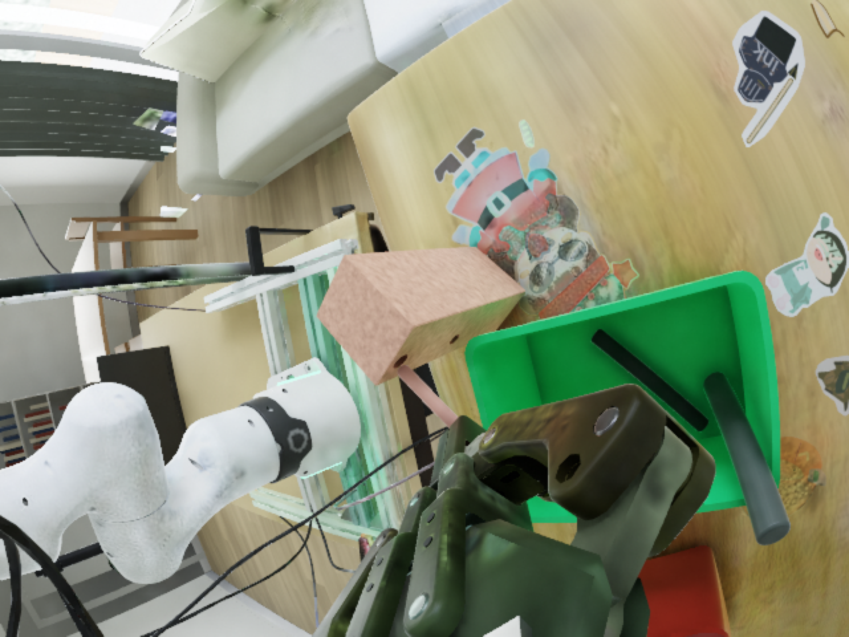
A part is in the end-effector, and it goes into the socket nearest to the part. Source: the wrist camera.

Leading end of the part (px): (400, 367)
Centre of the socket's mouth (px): (400, 361)
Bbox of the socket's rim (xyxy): [393, 354, 407, 368]
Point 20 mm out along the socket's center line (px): (431, 394)
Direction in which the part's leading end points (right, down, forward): [-0.68, -0.65, 0.35]
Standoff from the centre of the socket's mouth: 1.5 mm
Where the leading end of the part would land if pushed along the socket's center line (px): (398, 365)
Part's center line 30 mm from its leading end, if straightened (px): (447, 417)
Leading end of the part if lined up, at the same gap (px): (402, 363)
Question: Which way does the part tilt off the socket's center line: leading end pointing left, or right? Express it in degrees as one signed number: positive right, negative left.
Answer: -1
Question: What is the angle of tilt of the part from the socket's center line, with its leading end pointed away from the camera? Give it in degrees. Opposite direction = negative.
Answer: 1
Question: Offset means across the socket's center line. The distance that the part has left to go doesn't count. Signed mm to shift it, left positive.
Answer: -1.9 mm
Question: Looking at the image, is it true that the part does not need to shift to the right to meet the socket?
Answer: No
